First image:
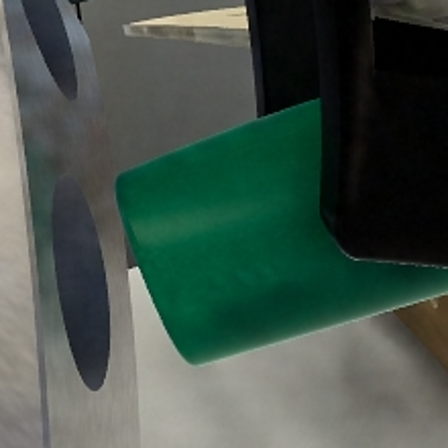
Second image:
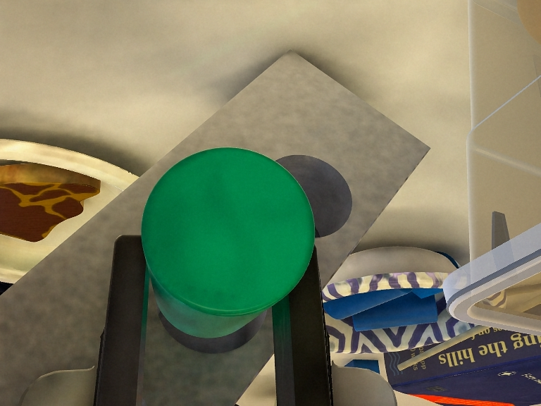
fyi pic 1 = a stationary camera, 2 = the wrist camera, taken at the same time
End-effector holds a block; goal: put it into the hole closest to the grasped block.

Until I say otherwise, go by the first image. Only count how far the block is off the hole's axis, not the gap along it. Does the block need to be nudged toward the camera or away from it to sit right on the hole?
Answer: Toward it
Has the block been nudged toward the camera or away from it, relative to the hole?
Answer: Away from it
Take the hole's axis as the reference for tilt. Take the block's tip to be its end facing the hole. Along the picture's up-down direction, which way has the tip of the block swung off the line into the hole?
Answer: Downward
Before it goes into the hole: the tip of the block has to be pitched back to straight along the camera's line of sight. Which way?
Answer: Toward the lens
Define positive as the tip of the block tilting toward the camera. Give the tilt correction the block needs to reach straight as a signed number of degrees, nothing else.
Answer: 3.8
